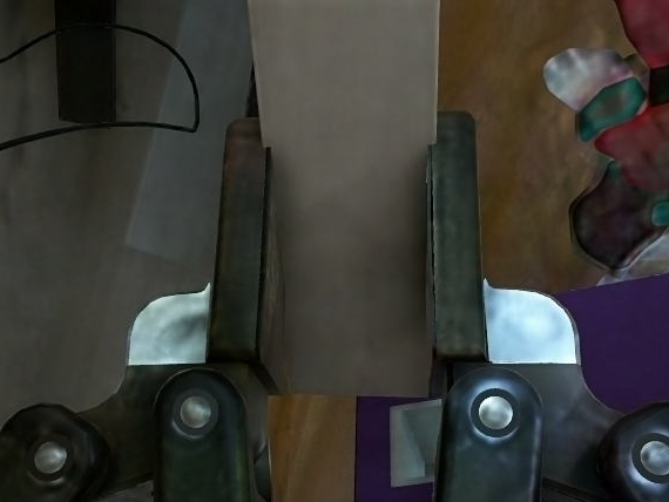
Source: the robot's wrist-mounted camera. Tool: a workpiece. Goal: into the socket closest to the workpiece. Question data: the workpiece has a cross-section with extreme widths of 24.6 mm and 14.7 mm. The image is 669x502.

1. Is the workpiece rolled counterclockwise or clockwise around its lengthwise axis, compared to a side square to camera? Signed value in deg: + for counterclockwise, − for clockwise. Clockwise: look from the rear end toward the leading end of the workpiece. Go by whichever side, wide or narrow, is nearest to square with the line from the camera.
-5
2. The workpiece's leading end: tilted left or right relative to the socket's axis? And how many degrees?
Left, 16°
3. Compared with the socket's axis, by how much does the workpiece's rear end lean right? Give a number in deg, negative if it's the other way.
16
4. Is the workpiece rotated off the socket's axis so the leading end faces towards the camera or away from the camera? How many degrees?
Towards, 4°
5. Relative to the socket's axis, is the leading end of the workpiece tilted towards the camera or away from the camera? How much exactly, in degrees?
Towards, 4°
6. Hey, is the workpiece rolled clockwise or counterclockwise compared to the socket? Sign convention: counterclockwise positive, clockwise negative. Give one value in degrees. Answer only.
-1
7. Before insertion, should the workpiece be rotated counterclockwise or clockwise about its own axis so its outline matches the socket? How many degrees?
Counterclockwise, 1°
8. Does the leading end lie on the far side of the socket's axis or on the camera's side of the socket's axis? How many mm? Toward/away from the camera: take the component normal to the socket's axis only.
Far side, 6.2 mm
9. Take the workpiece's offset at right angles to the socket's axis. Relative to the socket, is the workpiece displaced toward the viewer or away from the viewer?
Away from the viewer
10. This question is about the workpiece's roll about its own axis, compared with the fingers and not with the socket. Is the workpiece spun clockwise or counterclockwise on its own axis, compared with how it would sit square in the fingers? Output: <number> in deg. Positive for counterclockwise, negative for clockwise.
-2
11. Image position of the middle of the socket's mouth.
(468, 434)
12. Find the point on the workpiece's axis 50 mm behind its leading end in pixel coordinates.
(351, 113)
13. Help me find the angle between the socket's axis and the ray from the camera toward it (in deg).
36°
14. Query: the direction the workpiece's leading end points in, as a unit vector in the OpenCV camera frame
[0.06, 0.80, 0.60]
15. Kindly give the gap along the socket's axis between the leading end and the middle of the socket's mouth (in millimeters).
21.4 mm
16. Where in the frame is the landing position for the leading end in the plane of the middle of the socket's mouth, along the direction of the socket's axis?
(391, 435)
